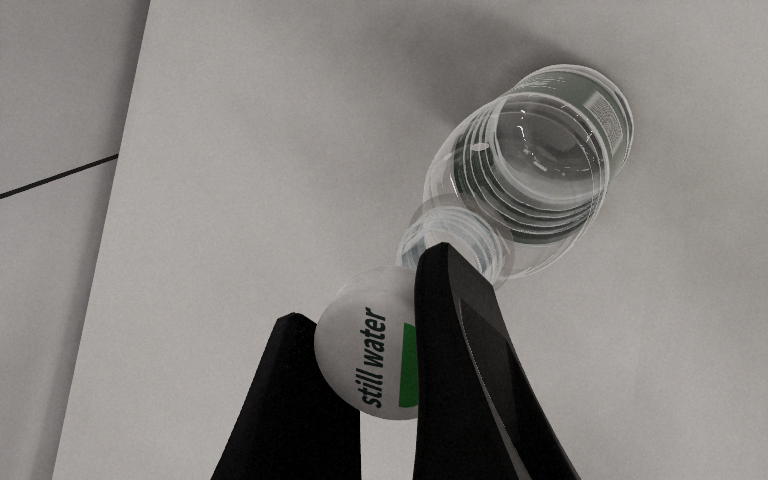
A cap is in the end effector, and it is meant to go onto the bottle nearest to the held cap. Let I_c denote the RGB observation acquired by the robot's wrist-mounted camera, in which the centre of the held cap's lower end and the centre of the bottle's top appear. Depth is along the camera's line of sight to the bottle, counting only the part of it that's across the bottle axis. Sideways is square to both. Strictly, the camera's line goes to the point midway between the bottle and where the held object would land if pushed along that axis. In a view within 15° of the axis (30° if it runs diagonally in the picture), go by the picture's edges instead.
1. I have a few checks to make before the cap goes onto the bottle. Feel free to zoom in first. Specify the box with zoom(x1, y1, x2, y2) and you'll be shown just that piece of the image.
zoom(280, 100, 630, 450)
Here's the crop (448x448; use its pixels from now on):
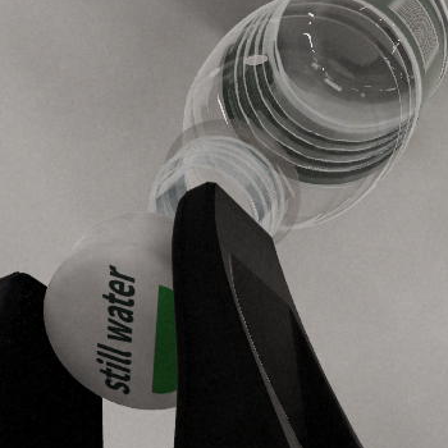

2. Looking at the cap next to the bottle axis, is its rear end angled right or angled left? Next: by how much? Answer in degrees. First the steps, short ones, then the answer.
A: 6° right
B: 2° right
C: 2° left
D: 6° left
Leading end at (152, 294)
10 mm back along its center line: (134, 326)
If it were straight, that would be at (127, 323)
The difference has a component of 6.7 px right
At about 6.27 px/mm, that's 6.7 / 6.27 = 1.1 mm
Its rear end leans asin(1.1 / 10) = 6° that way, so its leading end points left
=> A

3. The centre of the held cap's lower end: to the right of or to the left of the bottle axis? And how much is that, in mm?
2.5 mm right

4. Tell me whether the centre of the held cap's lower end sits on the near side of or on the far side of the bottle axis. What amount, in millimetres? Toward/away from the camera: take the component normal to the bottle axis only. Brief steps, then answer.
Leading end at (152, 294), bottle at (201, 219)
Gap along the axis ≈ 36.4 mm
Pushed straight on, it lands at (223, 212)
Its miss has a component of 20.0 px to the near side
Scale that way ≈ 4.17 px/mm
Offset = 20.0 / 4.17 = 4.8 mm
=> 4.8 mm to the near side
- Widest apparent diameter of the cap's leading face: 185 px
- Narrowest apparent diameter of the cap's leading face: 150 px
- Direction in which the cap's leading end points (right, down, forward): [0.32, -0.40, 0.86]
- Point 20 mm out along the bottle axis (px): (164, 260)
